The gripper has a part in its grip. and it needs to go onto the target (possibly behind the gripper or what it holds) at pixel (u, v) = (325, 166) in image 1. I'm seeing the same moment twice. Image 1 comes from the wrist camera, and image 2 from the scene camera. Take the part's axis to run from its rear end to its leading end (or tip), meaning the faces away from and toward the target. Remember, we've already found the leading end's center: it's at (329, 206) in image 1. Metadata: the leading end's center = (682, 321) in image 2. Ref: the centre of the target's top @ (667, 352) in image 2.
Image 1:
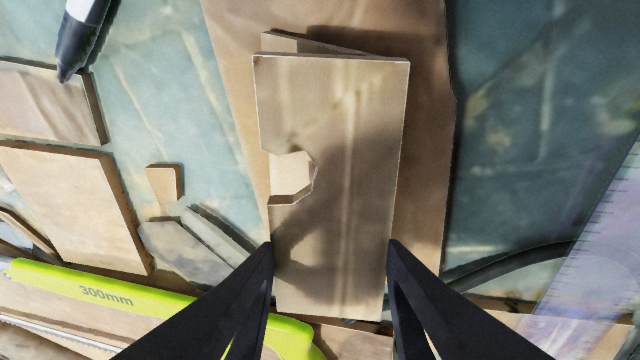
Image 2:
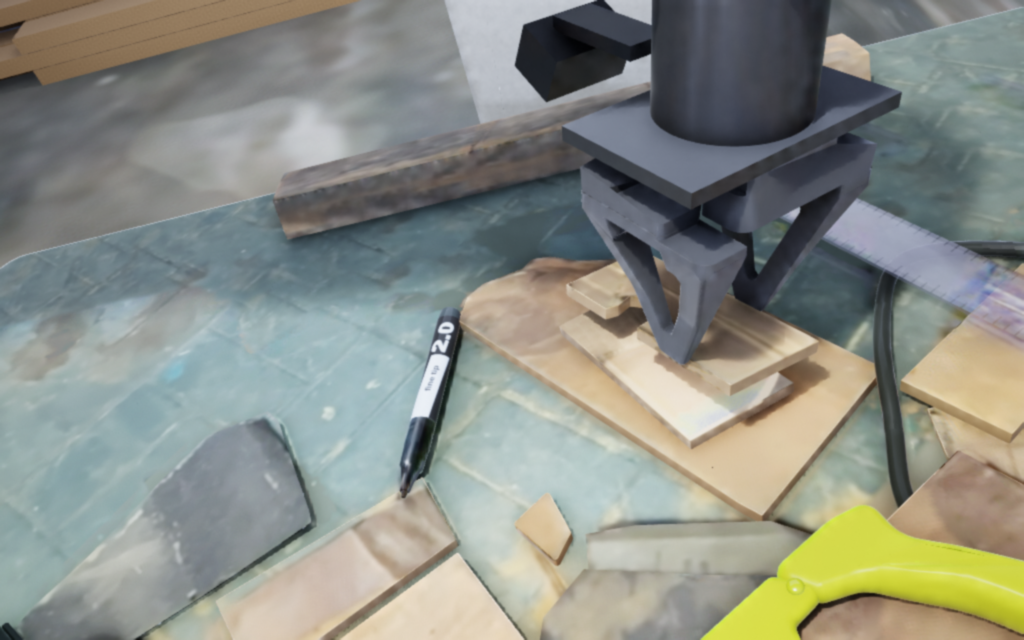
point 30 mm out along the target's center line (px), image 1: (308, 206)
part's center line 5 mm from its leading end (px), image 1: (329, 213)
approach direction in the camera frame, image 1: [0.22, -0.50, 0.84]
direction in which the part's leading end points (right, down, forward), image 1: [0.04, -0.43, 0.90]
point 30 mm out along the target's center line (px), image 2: (661, 307)
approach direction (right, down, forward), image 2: [0.22, 0.69, 0.69]
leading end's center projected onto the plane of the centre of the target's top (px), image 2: (685, 351)
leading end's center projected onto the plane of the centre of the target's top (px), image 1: (338, 179)
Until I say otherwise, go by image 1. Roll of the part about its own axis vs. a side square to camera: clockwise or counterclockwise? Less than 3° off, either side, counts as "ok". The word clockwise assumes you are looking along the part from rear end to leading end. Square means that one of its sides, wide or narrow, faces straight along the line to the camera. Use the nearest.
ok
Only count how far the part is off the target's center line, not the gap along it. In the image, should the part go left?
Yes
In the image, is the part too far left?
No
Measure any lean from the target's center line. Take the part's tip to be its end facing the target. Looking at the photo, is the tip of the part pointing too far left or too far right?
It's pointing too far left.
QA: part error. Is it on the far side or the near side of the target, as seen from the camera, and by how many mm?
Far side, 3.9 mm
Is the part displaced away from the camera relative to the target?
Yes
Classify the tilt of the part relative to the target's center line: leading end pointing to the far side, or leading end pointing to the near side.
far side
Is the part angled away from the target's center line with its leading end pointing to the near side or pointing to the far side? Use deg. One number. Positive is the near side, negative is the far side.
-8.4
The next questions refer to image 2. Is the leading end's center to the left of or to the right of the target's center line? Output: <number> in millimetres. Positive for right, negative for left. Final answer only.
8.3
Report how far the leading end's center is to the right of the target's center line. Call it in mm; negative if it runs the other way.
8.3
